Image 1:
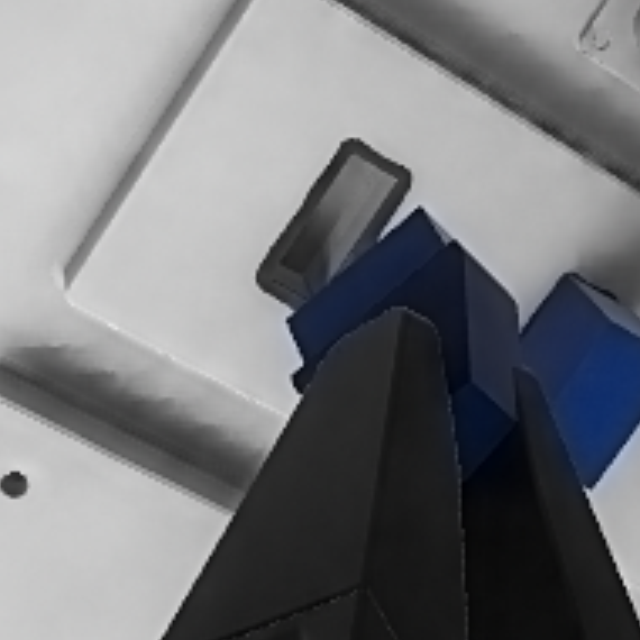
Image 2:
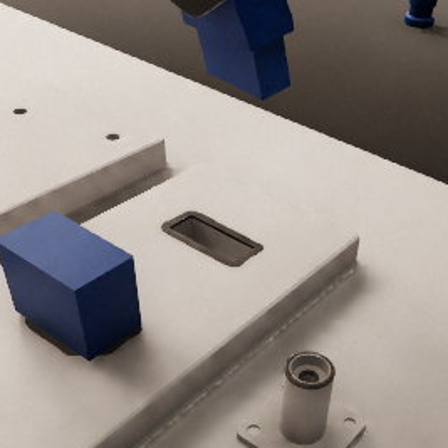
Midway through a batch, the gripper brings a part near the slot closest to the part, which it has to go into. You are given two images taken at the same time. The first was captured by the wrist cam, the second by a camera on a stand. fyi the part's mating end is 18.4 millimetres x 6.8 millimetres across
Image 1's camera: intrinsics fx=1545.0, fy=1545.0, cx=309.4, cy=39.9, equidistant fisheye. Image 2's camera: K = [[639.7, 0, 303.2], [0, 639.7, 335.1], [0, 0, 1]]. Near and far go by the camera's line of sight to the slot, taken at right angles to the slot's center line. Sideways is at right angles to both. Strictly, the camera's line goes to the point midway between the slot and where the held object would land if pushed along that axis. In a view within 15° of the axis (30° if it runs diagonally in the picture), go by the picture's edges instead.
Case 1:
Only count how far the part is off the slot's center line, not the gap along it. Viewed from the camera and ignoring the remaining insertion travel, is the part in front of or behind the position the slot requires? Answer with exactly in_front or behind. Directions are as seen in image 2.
behind
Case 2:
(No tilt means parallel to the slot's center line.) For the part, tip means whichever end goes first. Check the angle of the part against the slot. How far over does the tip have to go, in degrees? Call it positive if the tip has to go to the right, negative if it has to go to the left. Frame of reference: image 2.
-13°
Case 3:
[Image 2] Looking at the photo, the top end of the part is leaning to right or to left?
left
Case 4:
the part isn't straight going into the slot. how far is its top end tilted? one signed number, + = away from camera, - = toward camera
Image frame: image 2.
-3°
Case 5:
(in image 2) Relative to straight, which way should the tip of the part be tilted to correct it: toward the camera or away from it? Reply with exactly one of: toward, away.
toward
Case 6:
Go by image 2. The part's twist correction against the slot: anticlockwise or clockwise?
The twist correction is anticlockwise.
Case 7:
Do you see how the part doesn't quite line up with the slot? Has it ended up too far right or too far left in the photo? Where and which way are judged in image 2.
It's ended up too far right.
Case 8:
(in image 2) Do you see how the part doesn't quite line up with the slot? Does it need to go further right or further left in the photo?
It needs to go further left.
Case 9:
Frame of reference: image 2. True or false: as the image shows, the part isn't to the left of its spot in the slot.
True
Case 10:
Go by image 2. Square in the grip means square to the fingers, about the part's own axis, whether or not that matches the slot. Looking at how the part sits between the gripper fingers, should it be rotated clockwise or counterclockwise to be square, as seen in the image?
Counterclockwise
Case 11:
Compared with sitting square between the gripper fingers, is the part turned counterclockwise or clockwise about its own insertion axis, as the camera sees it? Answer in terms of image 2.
Clockwise
